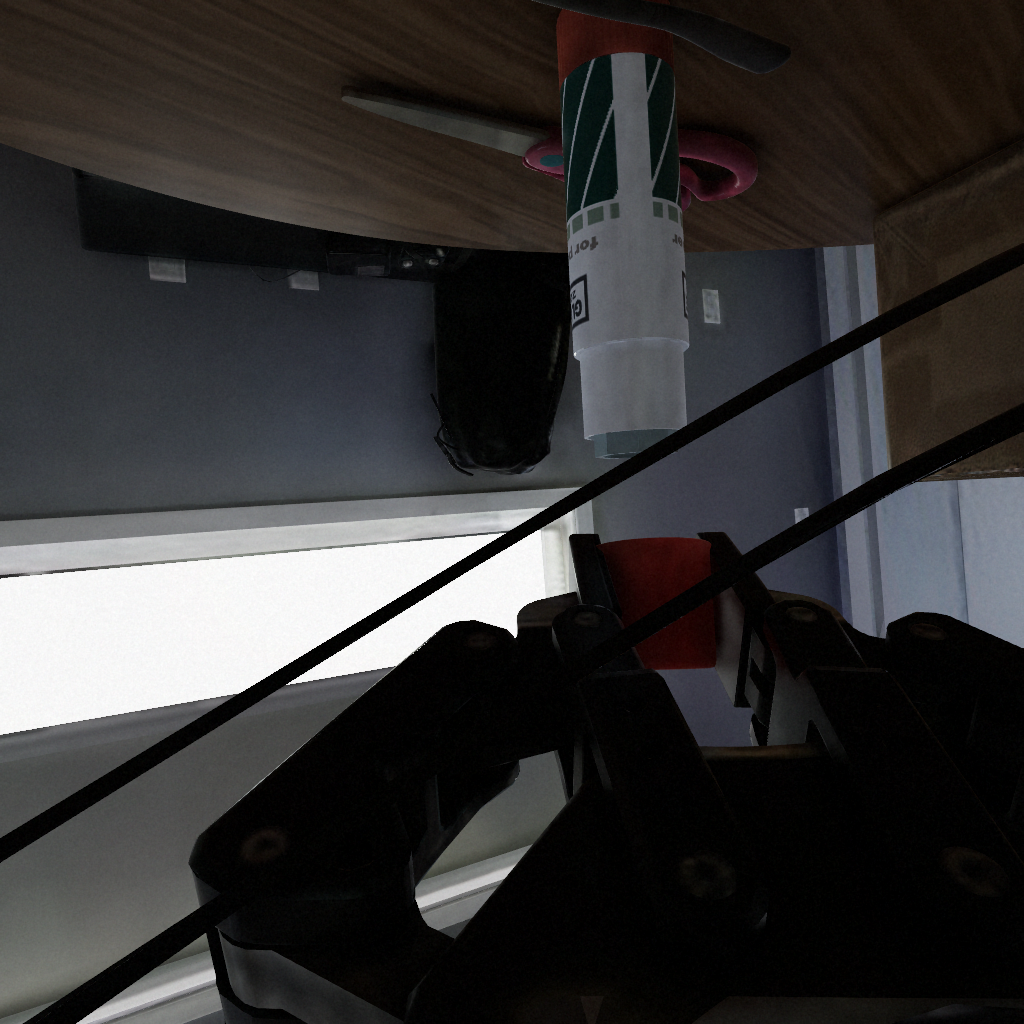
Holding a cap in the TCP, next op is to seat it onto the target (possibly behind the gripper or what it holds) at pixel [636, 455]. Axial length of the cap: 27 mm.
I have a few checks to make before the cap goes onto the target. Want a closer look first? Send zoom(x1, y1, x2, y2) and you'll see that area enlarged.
zoom(450, 400, 780, 730)
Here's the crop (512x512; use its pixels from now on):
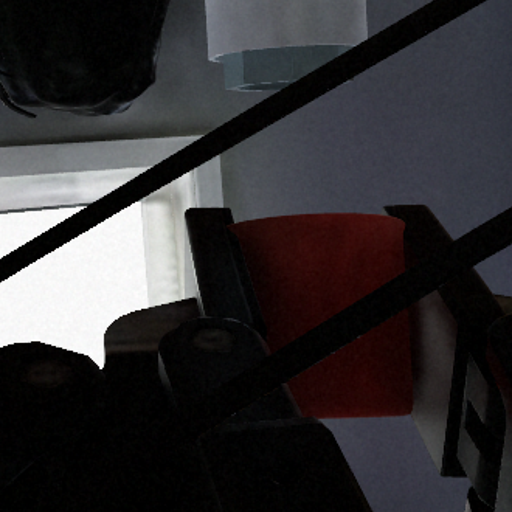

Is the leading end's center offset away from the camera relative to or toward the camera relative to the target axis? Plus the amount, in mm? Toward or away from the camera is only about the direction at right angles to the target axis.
Unclear from this view: somewhere between 8.0 mm toward and 6.0 mm away. A closer look or another angle would help.

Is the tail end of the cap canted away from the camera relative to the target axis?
no

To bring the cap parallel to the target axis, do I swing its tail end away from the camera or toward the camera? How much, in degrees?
away, 11 degrees

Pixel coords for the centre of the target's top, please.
(288, 85)

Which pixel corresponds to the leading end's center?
(310, 227)

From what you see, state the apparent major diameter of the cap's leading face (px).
188 px

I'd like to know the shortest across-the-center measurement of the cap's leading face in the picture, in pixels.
27 px

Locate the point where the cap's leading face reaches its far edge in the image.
(310, 240)

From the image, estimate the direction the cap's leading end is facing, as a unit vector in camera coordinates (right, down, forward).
[-0.02, -0.98, 0.20]

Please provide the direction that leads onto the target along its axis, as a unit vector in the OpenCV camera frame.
[-0.05, -1.00, 0.01]

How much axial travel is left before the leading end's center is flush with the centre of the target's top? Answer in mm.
21.0 mm

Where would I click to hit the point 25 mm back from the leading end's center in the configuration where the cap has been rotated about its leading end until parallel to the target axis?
(319, 402)

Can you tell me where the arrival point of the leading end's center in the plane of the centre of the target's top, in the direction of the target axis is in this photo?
(302, 81)
